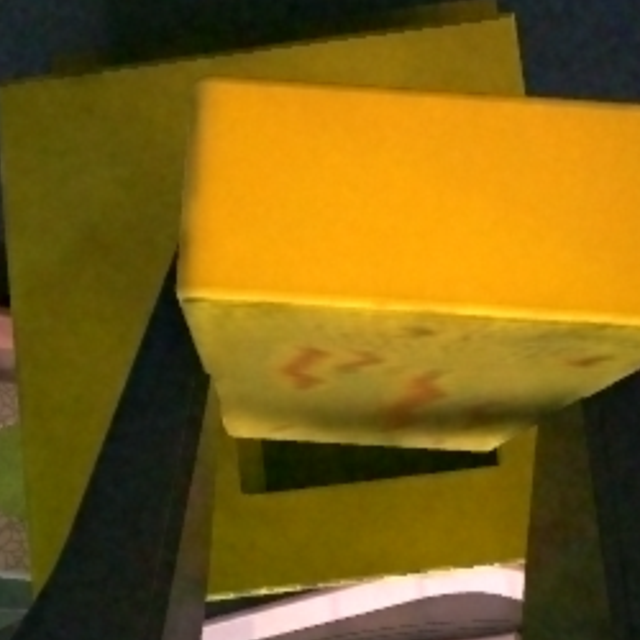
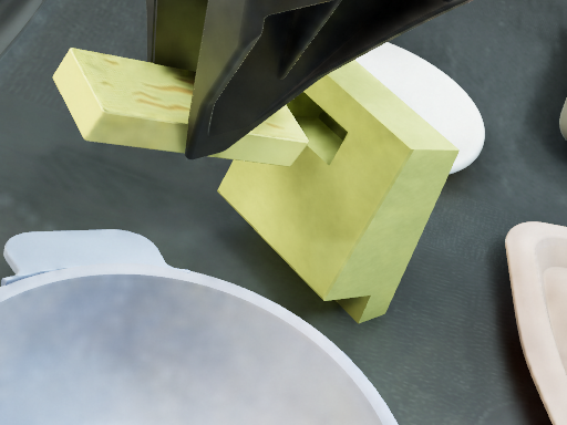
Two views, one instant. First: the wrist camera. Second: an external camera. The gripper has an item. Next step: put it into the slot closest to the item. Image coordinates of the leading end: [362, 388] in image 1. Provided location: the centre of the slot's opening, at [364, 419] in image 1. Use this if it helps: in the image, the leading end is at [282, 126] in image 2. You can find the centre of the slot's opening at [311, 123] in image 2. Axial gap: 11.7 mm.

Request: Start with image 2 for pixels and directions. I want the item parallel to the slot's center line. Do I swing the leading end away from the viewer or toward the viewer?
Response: away

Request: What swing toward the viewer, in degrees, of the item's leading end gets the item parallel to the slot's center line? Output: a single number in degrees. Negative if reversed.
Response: -5

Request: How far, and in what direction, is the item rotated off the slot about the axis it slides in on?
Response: 10 degrees clockwise

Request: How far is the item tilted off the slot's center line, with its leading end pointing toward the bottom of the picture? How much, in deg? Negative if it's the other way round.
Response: 5

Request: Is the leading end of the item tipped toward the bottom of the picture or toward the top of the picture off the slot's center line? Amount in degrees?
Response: 5° down

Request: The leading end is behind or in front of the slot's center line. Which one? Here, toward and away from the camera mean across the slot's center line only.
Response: behind

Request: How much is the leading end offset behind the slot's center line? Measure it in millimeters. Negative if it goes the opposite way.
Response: 1.5

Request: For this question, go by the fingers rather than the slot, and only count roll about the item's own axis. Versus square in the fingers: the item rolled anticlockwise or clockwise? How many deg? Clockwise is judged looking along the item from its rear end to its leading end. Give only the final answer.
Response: 1° anticlockwise
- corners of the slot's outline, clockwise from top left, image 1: [229, 374], [487, 342], [503, 464], [241, 496]
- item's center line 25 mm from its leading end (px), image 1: [379, 351]
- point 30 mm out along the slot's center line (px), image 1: [339, 380]
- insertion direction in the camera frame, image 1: [0.07, 0.16, 0.98]
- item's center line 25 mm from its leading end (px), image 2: [221, 116]
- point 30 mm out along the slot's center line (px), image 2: [245, 121]
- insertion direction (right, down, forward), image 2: [0.66, -0.03, 0.75]
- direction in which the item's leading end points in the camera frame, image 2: [0.72, 0.07, 0.69]
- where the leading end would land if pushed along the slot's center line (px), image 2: [307, 126]
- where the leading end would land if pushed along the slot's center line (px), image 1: [370, 402]

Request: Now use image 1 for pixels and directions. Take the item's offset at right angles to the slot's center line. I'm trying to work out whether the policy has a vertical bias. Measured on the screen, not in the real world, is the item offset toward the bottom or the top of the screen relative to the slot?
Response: Top

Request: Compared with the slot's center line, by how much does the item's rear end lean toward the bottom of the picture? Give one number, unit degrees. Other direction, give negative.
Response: 1
